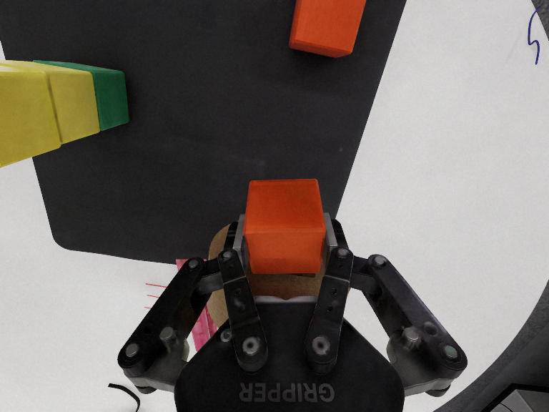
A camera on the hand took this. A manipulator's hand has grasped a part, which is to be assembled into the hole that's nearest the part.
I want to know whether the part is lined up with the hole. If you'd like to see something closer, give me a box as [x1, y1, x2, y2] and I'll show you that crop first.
[160, 120, 350, 310]
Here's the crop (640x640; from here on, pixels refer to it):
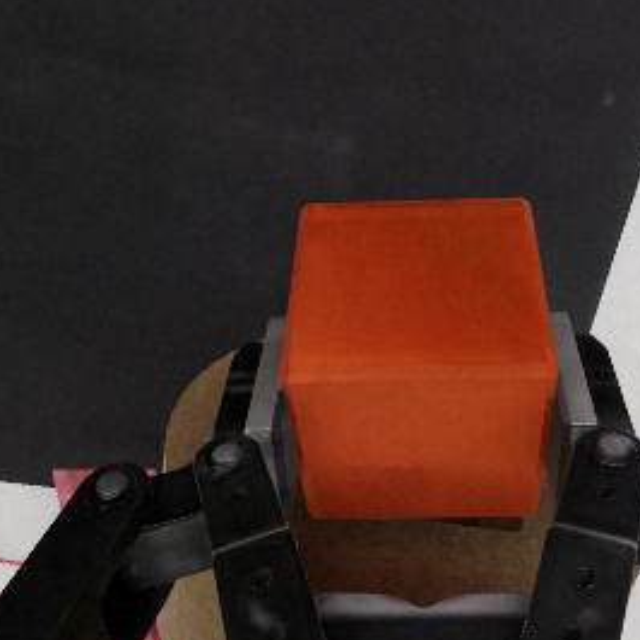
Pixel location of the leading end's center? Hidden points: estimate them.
x=420, y=427
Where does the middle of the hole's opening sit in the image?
x=411, y=448
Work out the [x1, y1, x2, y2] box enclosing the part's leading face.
[309, 346, 536, 522]
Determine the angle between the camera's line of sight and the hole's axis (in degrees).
53
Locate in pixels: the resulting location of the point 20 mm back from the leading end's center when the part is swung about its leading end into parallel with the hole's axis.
x=437, y=356
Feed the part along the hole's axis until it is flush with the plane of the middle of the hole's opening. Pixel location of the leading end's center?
x=411, y=467
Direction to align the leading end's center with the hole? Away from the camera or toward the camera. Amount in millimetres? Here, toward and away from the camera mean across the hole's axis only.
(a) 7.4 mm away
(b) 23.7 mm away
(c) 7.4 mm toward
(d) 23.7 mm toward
a
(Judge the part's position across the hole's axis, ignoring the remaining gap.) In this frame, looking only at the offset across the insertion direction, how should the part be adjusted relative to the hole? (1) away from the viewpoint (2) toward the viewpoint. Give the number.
1
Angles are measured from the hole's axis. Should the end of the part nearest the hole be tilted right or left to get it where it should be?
left
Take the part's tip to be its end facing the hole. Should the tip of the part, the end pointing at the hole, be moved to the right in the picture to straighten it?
No
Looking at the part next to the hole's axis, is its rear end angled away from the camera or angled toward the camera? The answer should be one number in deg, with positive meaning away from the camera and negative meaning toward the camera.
-20
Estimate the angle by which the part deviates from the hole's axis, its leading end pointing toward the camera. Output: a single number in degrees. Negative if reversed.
-20
